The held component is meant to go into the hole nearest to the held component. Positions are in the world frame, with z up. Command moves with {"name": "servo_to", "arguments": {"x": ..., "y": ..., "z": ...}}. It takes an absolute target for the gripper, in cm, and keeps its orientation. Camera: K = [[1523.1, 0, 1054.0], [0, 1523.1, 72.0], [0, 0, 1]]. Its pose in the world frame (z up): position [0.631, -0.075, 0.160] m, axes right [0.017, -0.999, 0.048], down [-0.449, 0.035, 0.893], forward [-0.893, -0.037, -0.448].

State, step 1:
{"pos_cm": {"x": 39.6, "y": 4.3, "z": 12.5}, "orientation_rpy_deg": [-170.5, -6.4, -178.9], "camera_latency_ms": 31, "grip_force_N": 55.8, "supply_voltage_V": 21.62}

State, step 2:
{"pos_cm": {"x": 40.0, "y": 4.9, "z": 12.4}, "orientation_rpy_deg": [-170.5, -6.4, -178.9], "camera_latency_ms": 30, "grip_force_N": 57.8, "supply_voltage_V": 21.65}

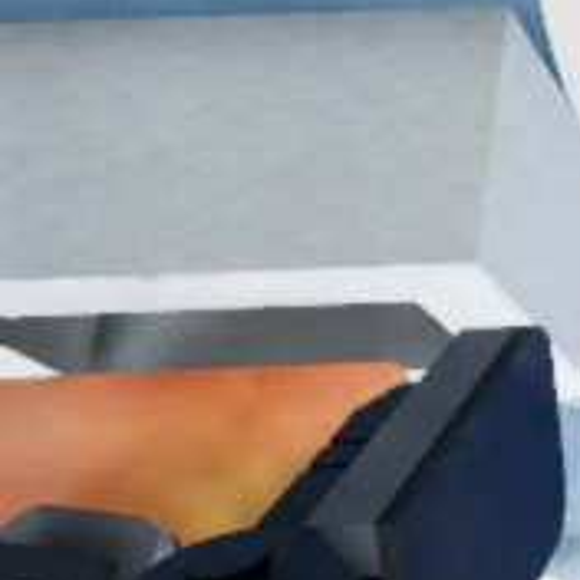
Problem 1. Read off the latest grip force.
57.8 N
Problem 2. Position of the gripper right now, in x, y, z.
{"x": 40.0, "y": 4.9, "z": 12.4}
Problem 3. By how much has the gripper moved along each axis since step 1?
{"x": 0.4, "y": 0.6, "z": -0.1}
